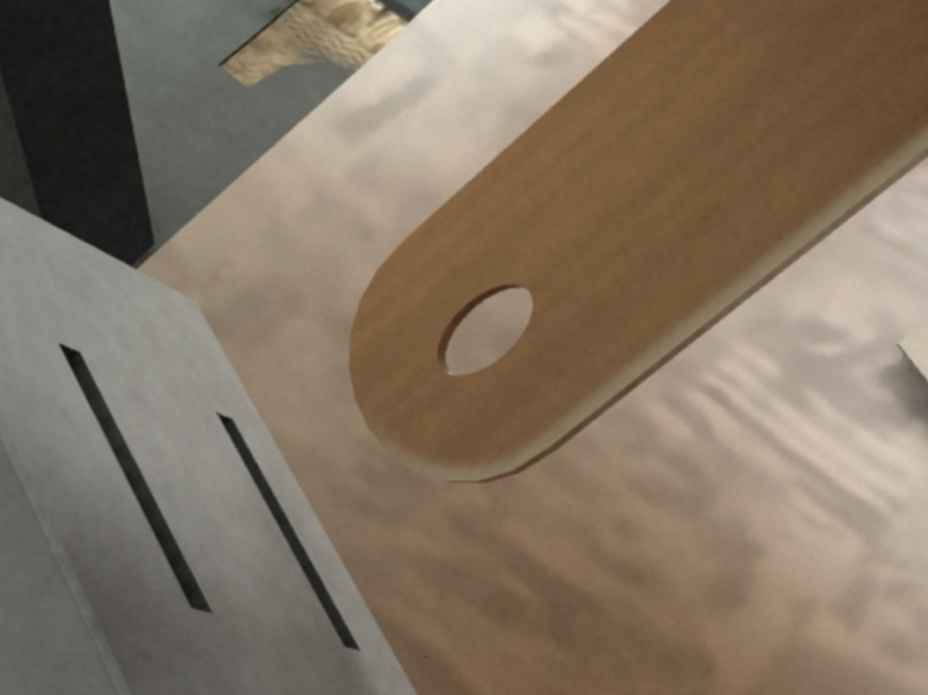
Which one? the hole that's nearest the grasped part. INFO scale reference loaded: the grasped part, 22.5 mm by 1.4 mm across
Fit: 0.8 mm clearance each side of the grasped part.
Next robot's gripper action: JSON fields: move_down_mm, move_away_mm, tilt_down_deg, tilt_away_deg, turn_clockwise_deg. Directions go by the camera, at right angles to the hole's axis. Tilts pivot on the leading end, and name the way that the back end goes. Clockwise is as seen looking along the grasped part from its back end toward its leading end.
{"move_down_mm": 2.4, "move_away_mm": -1.8, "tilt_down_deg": 4, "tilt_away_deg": 7, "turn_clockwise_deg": -1}

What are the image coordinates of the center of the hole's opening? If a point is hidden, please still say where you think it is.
[285, 527]

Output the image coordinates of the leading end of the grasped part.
[372, 429]

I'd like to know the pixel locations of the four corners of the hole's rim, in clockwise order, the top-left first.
[215, 411], [232, 419], [360, 650], [344, 646]

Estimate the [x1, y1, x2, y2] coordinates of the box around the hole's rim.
[215, 411, 360, 650]

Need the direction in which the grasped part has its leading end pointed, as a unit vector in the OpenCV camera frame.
[-0.65, 0.63, 0.42]

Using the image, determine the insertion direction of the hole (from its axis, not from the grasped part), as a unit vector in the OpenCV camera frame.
[-0.73, 0.59, 0.33]

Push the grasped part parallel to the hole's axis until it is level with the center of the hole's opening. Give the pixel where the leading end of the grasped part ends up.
[274, 500]

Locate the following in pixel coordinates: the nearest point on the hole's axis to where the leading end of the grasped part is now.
[385, 455]
